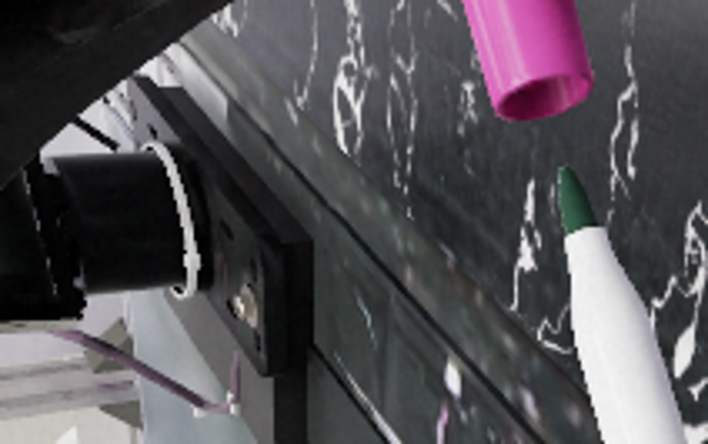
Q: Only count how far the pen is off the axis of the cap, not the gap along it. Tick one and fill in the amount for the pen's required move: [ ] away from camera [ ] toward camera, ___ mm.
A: Away from camera, 3 mm

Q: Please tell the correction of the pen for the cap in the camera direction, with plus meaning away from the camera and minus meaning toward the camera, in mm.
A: +3 mm
